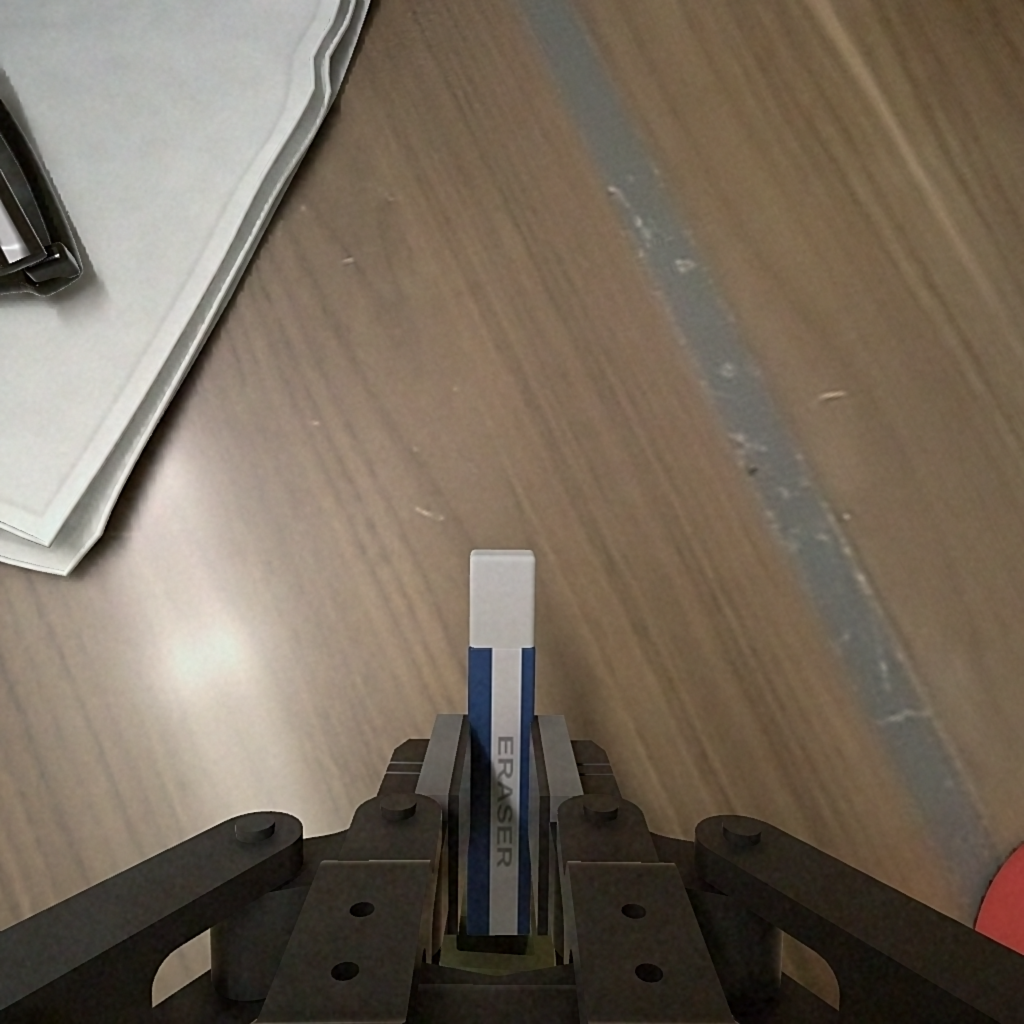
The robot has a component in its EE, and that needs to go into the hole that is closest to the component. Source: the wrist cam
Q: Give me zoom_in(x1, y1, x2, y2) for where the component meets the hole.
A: zoom_in(290, 684, 630, 1024)
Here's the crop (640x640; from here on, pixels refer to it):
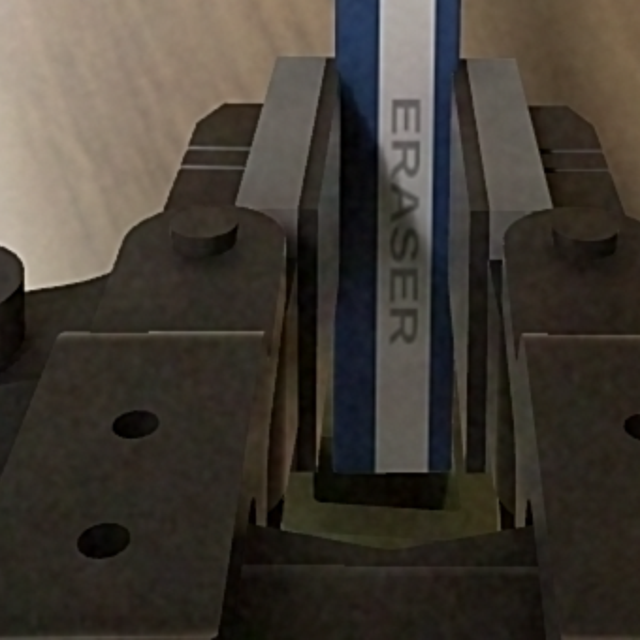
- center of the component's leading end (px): (392, 451)
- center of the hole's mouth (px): (385, 473)
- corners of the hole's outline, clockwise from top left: (313, 436), (452, 446), (461, 512), (313, 501)
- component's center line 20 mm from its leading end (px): (394, 274)
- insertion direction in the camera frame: [-0.13, 0.98, 0.14]
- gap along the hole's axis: 3.8 mm
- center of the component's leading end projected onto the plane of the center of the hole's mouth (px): (387, 485)
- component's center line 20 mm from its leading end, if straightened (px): (416, 275)
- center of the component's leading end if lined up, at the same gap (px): (389, 440)

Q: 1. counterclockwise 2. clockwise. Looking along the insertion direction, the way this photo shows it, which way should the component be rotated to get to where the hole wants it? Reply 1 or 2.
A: 1

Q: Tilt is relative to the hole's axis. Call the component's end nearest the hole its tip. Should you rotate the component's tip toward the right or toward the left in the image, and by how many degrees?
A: Toward the left, 6.6°

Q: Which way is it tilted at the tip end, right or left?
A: right

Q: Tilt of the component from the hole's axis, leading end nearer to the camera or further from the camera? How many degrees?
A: 0.7 deg further

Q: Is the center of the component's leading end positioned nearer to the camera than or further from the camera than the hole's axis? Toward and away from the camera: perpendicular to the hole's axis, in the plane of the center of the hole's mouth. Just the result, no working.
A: nearer
